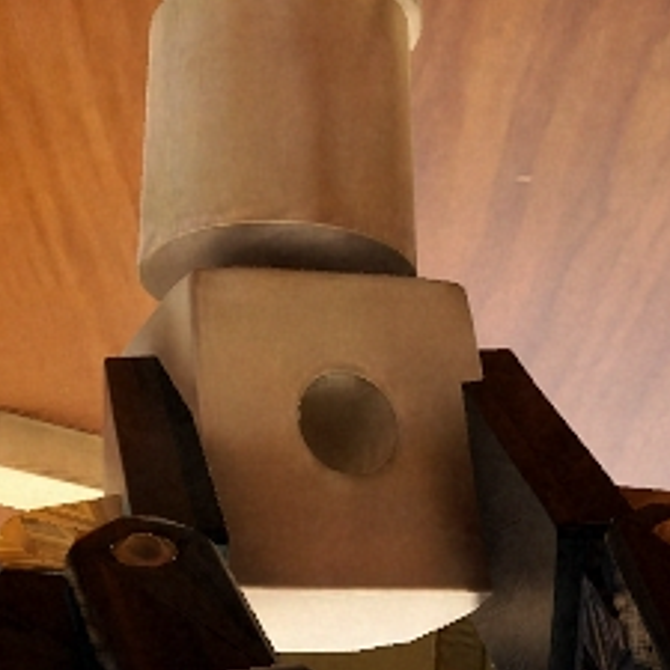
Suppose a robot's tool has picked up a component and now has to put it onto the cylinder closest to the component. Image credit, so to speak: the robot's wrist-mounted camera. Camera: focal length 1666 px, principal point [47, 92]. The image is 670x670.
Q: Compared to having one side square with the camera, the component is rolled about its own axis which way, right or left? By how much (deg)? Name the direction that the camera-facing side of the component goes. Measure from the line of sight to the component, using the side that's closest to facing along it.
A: Right, 22°
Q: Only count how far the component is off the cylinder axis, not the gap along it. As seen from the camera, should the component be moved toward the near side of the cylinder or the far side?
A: near
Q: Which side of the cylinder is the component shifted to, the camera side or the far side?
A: The far side, 3.0 mm.
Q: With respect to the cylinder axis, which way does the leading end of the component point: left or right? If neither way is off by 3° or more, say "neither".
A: Left
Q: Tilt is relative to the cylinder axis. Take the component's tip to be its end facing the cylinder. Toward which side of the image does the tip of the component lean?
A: Left
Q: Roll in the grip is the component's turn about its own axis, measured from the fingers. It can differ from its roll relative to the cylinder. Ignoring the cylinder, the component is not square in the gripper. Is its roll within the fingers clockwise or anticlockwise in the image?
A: Clockwise
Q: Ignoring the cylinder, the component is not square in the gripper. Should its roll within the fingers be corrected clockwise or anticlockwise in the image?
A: Anticlockwise
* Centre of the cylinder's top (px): [275, 281]
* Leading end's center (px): [278, 322]
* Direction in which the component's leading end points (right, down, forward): [-0.03, -0.88, 0.48]
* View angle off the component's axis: 70°
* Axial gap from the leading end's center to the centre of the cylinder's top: 3.4 mm
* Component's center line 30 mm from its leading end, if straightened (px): [280, 620]
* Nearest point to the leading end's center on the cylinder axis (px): [276, 312]
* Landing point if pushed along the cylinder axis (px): [278, 292]
